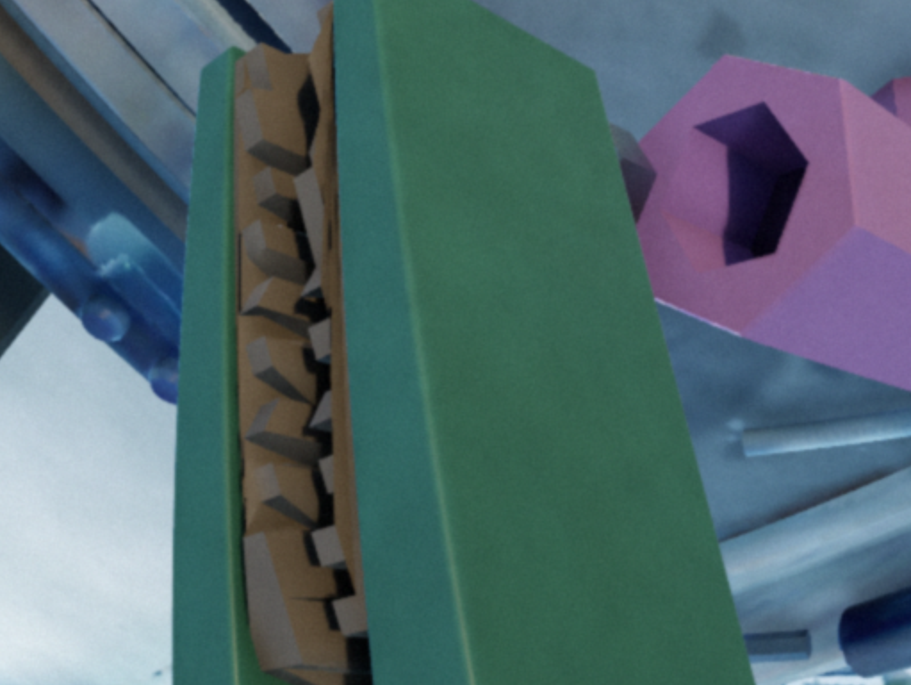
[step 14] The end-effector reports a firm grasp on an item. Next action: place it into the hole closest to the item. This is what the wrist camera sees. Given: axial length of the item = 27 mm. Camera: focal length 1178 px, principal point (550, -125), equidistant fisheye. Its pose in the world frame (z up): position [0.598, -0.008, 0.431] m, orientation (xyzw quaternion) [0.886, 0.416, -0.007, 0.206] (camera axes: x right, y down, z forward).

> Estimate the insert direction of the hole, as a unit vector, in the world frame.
[0.87, 0.00, -0.49]
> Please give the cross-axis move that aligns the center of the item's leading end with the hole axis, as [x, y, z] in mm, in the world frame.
[0.4, 7.5, 0.7]
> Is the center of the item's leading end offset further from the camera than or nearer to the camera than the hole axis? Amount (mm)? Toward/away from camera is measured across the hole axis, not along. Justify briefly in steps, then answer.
Leading end at (607, 189), hole at (731, 187)
Gap along the axis ≈ 9.1 mm
Pushed straight in, it lands at (667, 216)
Its miss has a component of 44.4 px further from the camera
Scale that way ≈ 8.09 px/mm
Offset = 44.4 / 8.09 = 5.5 mm
Answer: 5.5 mm further
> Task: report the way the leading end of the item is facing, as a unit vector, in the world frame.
[0.86, 0.00, -0.51]
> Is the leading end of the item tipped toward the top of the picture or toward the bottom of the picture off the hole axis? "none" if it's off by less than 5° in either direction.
none
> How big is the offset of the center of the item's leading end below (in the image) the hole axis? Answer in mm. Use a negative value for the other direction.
5.2
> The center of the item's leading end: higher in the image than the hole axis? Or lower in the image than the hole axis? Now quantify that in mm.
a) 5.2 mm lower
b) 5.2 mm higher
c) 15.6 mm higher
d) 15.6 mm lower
a
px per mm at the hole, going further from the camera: 8.3
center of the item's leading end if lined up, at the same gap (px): (674, 157)
